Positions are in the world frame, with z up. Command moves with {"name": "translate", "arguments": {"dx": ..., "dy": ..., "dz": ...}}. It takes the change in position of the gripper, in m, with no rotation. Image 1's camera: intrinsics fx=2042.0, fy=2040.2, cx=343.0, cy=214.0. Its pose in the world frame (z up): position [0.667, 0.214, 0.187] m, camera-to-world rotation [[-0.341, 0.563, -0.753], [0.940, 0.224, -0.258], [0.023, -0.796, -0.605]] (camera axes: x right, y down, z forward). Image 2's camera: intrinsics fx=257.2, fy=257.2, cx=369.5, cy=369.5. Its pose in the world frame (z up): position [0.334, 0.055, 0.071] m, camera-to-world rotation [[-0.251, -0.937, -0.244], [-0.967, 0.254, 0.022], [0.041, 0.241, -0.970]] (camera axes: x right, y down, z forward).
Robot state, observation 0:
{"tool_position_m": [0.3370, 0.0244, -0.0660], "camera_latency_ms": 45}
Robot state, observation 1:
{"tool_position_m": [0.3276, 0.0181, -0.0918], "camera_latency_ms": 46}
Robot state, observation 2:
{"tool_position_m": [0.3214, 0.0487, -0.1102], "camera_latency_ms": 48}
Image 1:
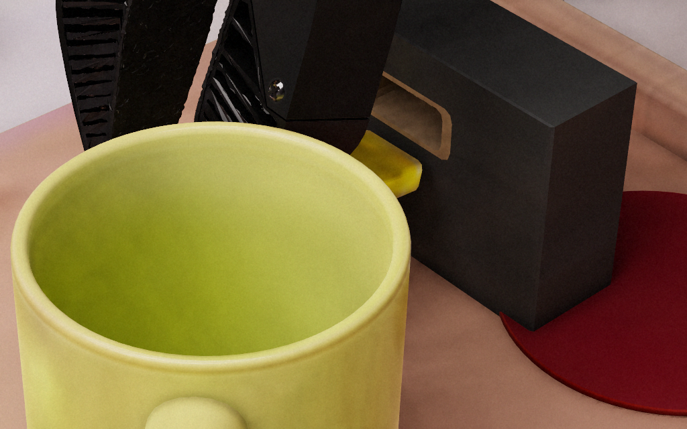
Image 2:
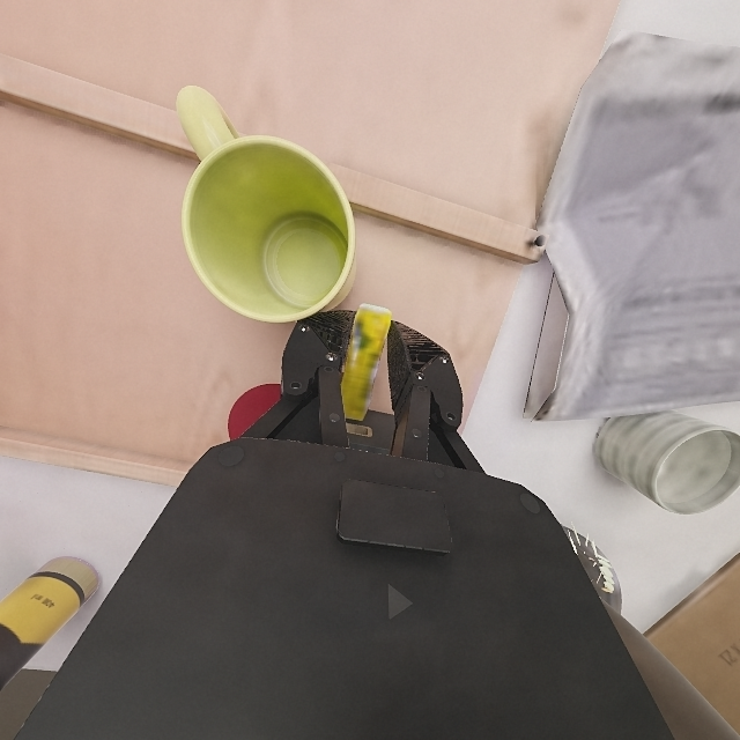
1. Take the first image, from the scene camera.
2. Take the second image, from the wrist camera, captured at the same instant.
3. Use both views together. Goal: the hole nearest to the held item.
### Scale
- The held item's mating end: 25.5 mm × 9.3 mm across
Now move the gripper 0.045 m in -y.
{"name": "translate", "arguments": {"dx": 0.0000, "dy": -0.0450, "dz": 0.0000}}
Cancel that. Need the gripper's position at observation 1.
[0.3276, 0.0181, -0.0918]
